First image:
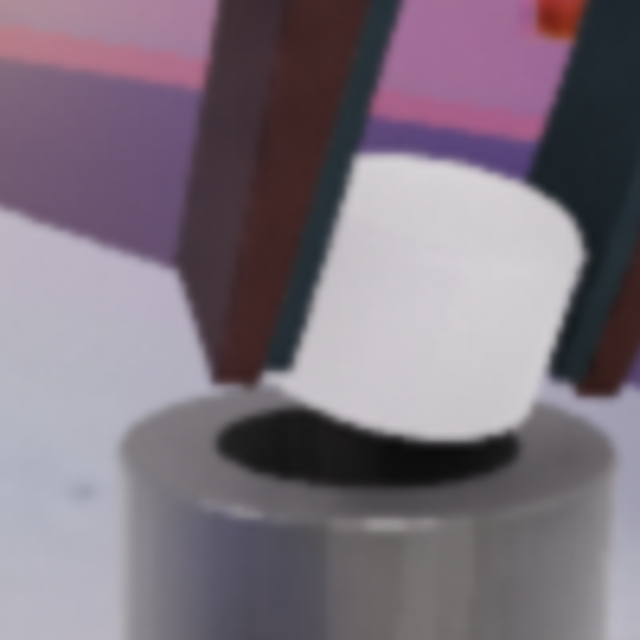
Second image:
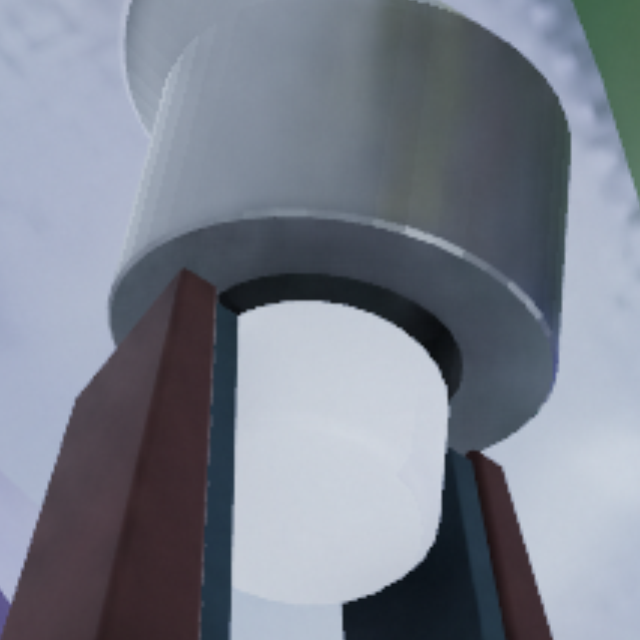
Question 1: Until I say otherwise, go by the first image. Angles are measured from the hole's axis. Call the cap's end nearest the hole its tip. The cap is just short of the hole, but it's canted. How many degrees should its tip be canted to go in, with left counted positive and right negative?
-11.1°
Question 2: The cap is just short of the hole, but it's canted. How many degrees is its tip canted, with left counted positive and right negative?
+11.1°
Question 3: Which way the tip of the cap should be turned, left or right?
It should be turned to the right.
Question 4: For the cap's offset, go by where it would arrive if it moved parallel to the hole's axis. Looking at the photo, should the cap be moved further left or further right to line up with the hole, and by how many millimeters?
Further left, 3 mm
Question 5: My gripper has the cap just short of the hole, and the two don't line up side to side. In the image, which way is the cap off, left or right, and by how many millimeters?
Right, 3 mm
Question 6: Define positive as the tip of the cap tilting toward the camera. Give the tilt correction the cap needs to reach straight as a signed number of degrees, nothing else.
9.6
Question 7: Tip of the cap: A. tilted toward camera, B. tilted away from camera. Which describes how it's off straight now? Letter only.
B
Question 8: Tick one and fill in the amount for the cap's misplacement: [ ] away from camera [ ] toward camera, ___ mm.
Toward camera, 2 mm
